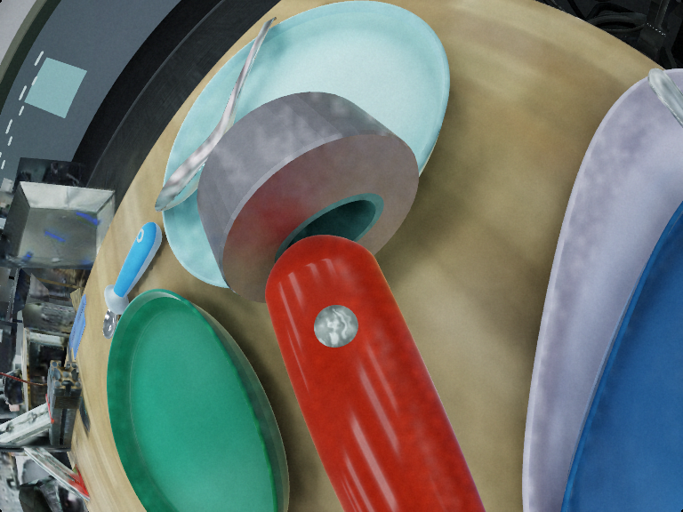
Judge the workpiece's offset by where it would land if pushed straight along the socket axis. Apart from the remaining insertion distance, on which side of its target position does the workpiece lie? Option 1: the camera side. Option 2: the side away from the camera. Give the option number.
1
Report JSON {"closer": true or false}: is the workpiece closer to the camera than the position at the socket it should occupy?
{"closer": true}
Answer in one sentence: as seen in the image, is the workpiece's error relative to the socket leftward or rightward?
Its error is leftward.
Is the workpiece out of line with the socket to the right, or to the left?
left
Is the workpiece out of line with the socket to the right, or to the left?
left
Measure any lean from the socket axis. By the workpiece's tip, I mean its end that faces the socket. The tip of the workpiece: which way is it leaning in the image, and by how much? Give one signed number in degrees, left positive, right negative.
-11.0°
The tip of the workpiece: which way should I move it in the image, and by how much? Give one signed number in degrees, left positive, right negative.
11.0°
